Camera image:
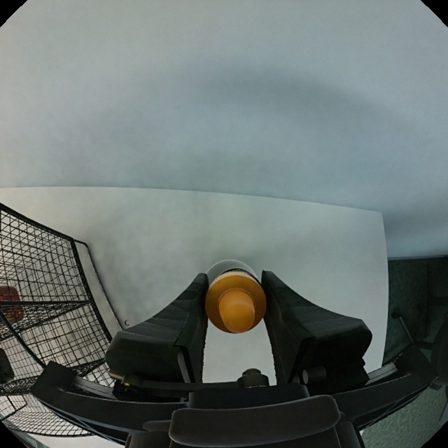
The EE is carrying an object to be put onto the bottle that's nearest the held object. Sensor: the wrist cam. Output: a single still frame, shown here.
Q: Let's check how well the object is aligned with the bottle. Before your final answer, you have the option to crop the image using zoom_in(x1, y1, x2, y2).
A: zoom_in(180, 230, 300, 350)
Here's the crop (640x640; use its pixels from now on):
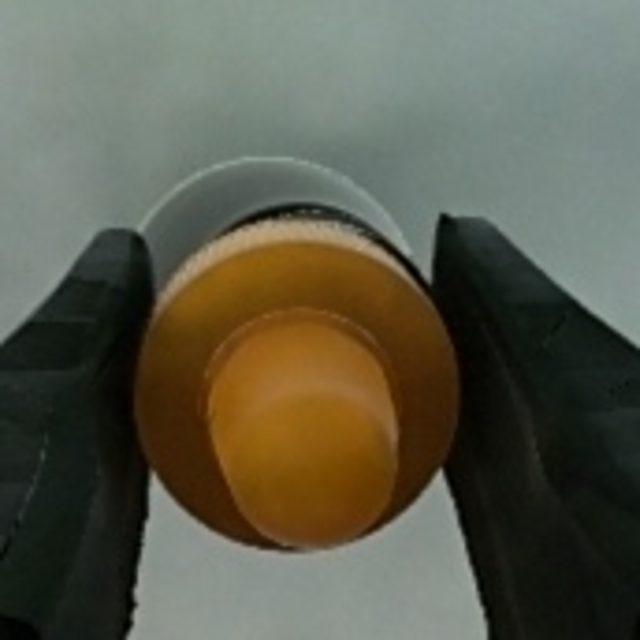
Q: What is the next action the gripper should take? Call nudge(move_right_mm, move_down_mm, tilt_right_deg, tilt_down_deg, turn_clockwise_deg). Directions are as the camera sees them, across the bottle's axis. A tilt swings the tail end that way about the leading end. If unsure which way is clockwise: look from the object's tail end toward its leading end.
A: nudge(7.4, -2.3, 5, -5, 0)
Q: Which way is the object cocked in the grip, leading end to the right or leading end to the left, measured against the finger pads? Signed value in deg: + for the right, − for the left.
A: -1
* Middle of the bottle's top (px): x=337, y=334
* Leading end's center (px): x=290, y=365
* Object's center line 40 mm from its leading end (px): x=315, y=468
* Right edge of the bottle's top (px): x=440, y=330
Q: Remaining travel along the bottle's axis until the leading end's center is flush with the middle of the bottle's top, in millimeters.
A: Can't tell exactly when looking along the axis: about 5 to 19 mm. A side view would help.
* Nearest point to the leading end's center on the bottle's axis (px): x=358, y=342
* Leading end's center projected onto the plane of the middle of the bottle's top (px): x=275, y=354
